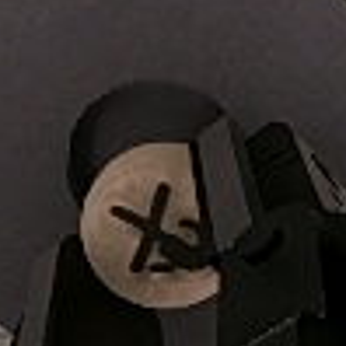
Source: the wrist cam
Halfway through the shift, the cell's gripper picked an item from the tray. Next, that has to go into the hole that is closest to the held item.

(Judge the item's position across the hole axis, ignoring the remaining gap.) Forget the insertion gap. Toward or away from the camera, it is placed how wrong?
Too far away from the camera
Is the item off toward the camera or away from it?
away
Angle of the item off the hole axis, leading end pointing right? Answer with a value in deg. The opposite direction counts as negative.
-2
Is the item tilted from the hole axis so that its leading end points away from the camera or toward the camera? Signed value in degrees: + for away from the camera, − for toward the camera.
-4
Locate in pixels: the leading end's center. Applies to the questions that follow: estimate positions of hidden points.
[164, 209]
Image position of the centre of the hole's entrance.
[155, 166]
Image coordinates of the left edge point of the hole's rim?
[65, 162]
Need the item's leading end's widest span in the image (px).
153
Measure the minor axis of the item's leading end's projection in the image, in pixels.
136
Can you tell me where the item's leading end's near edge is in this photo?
[168, 138]
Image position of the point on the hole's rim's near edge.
[159, 79]
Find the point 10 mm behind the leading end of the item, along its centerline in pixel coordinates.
[166, 240]
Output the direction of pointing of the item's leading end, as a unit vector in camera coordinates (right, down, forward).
[-0.05, -0.42, 0.90]
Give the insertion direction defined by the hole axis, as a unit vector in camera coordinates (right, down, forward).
[-0.01, -0.37, 0.93]
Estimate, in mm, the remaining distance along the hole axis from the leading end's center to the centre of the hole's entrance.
11.5 mm
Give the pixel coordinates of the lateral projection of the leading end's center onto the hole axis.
[153, 193]
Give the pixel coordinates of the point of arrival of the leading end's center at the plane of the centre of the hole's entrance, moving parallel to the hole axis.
[165, 182]
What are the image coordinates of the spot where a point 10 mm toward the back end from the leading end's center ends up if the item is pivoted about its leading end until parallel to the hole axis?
[163, 236]
